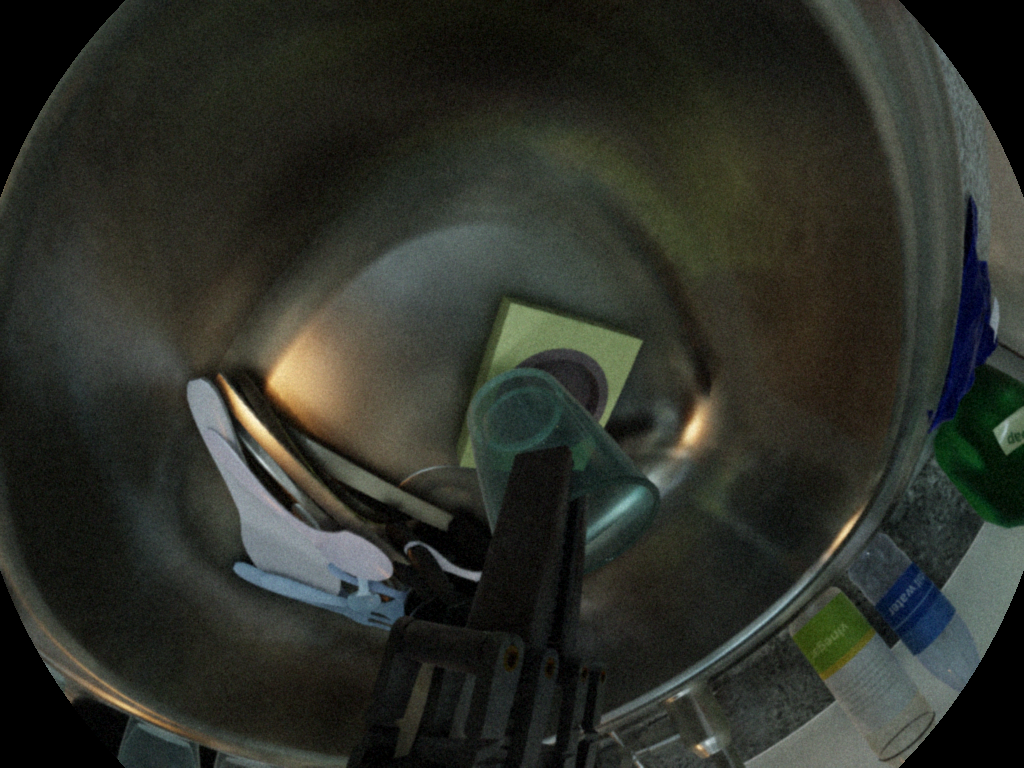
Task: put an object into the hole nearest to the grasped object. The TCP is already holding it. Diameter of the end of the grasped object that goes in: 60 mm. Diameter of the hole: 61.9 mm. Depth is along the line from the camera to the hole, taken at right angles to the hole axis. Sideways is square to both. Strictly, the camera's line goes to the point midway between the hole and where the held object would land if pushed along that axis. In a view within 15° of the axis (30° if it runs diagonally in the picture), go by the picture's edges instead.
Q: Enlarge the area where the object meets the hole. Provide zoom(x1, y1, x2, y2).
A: zoom(290, 310, 600, 620)
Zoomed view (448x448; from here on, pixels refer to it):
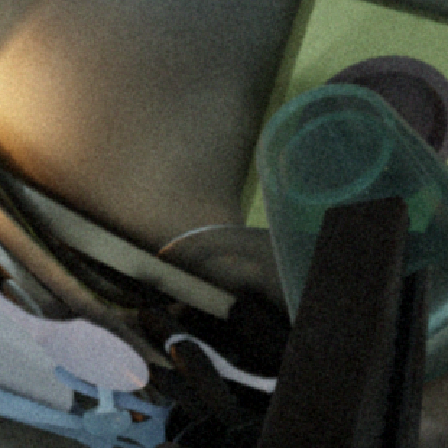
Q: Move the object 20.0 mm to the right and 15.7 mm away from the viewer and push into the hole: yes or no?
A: No. Tilt the object's rear end 7.7 degrees toward the viewer, pivoting on its leading end. Then make that move, and guide it straight in.
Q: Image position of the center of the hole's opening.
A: (380, 138)
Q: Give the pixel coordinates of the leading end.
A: (326, 144)
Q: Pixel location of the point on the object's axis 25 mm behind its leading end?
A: (348, 185)
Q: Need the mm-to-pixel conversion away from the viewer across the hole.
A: 1.9
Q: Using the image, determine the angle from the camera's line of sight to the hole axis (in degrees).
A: 36.6
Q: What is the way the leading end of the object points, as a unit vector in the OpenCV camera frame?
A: [-0.30, -0.54, 0.79]
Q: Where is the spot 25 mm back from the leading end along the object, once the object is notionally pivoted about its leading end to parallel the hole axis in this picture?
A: (344, 179)
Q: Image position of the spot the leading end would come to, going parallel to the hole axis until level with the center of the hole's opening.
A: (322, 137)
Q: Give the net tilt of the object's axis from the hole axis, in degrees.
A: 7.7
